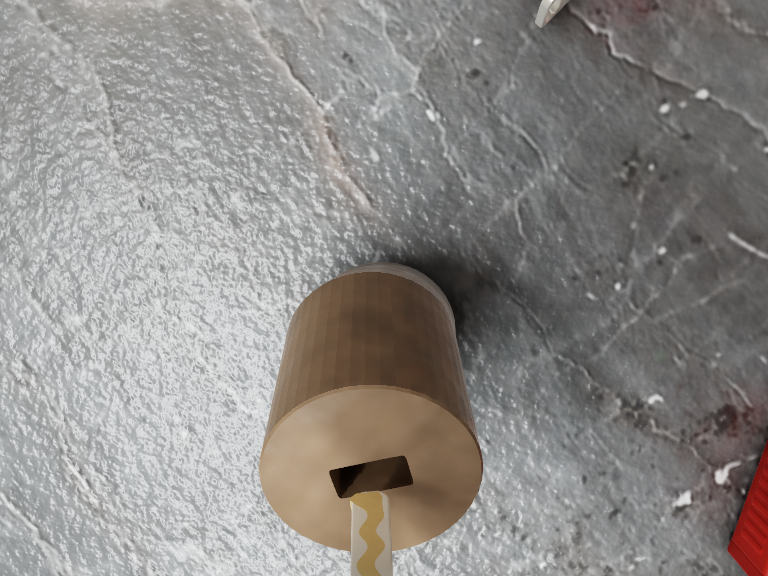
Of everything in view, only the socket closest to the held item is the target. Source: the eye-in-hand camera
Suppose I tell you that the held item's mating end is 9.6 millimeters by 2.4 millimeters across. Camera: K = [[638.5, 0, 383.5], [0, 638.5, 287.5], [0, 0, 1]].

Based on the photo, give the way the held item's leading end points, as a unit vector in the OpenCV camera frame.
[-0.03, -0.47, 0.88]
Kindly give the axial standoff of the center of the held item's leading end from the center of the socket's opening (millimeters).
5
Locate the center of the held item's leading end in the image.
(369, 495)
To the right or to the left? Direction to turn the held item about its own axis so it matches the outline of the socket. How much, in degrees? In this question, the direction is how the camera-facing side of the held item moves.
10 degrees left
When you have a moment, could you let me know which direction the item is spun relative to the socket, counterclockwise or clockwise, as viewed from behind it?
Clockwise
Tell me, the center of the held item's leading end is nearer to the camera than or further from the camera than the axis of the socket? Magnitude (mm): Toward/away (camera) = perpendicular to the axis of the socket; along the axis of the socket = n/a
0 mm
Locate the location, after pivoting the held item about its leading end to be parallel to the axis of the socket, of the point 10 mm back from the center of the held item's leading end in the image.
(369, 538)
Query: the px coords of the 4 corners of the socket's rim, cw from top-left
(327, 470), (405, 454), (414, 484), (339, 499)
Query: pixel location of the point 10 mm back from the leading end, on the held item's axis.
(370, 538)
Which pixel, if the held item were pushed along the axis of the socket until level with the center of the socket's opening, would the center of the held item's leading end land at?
(369, 477)
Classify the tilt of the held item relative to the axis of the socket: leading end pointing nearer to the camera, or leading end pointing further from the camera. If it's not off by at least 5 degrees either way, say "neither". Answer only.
neither
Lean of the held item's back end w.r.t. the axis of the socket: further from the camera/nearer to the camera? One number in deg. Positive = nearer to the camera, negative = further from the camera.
0
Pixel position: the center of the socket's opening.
(371, 477)
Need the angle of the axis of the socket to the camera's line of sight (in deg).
45
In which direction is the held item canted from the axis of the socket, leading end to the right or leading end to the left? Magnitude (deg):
1 degree left
